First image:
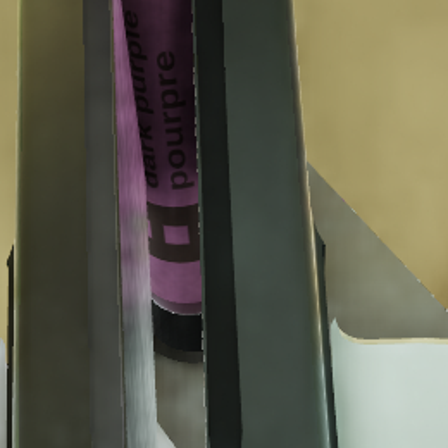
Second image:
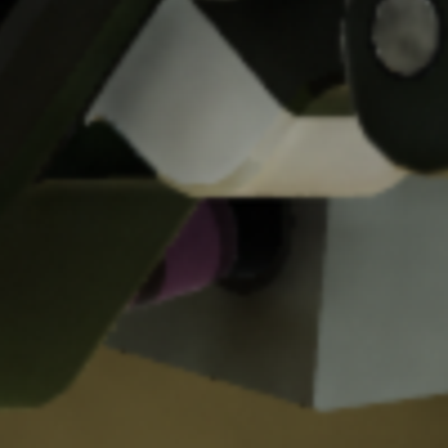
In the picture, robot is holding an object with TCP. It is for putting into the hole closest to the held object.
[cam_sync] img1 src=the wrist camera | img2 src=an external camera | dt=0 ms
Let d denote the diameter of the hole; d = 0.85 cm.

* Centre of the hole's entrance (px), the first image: (194, 305)
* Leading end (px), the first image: (191, 283)
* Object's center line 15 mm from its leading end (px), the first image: (175, 148)
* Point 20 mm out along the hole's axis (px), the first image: (182, 163)
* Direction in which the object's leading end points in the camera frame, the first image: [0.10, 0.81, 0.58]
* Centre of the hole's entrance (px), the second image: (238, 215)
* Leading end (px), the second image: (206, 225)
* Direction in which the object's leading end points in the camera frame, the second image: [0.76, -0.24, 0.61]
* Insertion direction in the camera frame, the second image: [0.70, -0.09, 0.71]
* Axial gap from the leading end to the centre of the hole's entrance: 2.8 mm
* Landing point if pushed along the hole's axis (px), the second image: (237, 221)
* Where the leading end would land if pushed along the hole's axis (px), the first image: (192, 301)
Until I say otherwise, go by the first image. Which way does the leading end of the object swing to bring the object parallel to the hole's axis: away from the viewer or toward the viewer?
Away
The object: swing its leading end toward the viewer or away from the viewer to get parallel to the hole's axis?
Away
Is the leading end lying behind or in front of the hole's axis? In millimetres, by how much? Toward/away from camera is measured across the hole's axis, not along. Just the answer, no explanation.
0.4 mm behind
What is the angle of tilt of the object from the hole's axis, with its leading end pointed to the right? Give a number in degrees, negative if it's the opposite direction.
1.1
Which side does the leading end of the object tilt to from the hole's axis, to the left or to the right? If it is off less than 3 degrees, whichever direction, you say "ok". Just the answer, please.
ok
